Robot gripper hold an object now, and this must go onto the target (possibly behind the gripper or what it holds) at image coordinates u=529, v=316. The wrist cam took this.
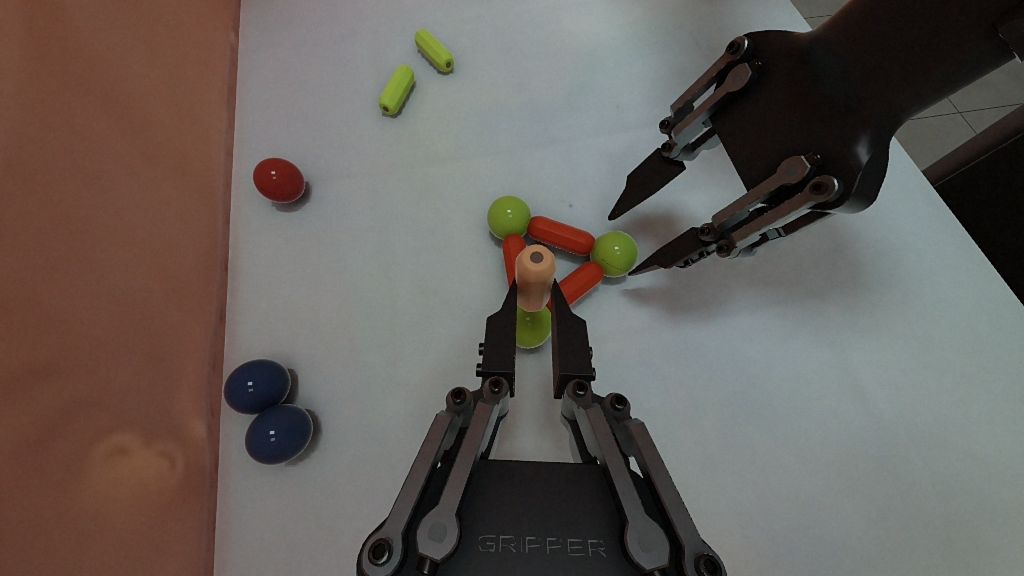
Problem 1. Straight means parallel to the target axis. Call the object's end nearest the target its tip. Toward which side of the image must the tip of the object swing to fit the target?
Left
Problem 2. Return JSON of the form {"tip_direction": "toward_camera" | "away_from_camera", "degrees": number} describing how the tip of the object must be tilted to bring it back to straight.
{"tip_direction": "away_from_camera", "degrees": 4}
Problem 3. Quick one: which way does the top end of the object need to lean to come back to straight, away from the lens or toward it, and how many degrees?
Toward the lens, 4°
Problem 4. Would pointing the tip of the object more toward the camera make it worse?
Yes
